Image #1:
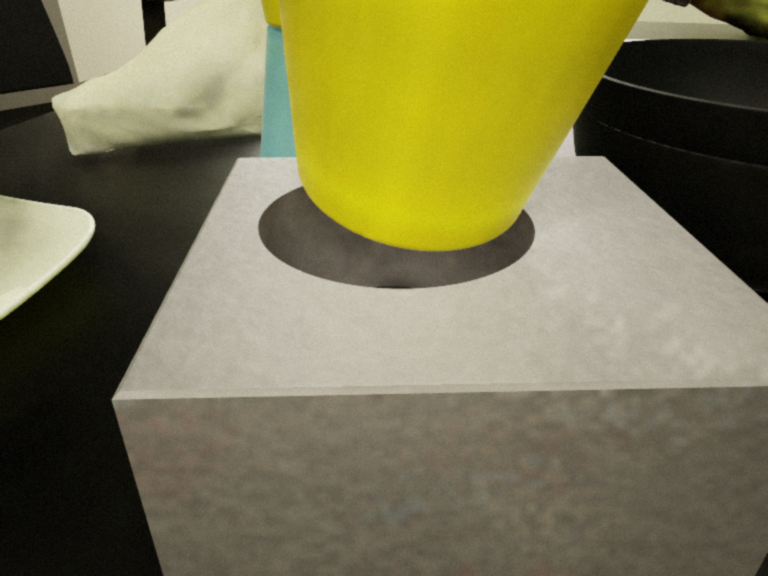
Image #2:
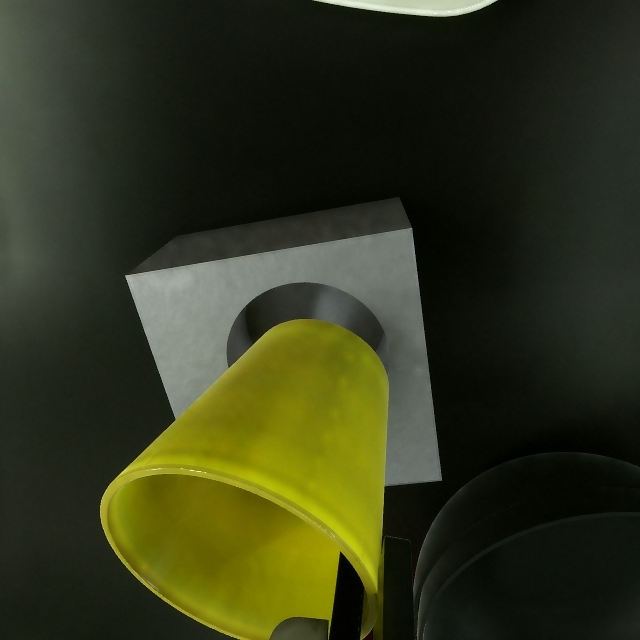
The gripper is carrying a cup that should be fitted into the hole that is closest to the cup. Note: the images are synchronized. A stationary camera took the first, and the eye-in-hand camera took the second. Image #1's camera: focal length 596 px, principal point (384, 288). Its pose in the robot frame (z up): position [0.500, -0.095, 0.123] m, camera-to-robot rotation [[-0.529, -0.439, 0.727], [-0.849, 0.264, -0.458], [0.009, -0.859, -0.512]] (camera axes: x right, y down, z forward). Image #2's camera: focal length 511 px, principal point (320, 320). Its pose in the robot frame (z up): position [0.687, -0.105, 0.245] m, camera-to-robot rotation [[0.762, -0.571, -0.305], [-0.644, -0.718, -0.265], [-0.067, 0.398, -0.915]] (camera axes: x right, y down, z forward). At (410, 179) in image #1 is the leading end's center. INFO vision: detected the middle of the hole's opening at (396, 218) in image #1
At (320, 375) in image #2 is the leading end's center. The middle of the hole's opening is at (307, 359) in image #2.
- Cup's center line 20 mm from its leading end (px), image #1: (427, 104)
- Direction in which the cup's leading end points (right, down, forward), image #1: [-0.15, 0.70, 0.70]
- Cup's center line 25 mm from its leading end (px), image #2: (300, 419)
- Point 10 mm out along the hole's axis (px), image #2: (305, 371)
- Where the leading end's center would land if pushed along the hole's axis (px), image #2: (321, 365)
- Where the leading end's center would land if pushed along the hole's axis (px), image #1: (409, 210)
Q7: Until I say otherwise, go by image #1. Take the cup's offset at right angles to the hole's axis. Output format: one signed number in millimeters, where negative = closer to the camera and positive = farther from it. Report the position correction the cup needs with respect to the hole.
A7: -5
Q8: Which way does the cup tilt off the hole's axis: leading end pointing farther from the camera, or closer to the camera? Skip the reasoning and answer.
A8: Farther
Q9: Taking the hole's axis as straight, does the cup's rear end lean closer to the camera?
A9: Yes
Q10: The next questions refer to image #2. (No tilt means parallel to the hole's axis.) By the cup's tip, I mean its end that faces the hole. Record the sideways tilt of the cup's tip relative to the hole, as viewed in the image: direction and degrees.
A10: Right, 11°
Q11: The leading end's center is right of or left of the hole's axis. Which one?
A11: Right
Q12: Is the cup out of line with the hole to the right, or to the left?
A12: right
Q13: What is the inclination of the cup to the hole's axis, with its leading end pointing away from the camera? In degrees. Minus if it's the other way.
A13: -12
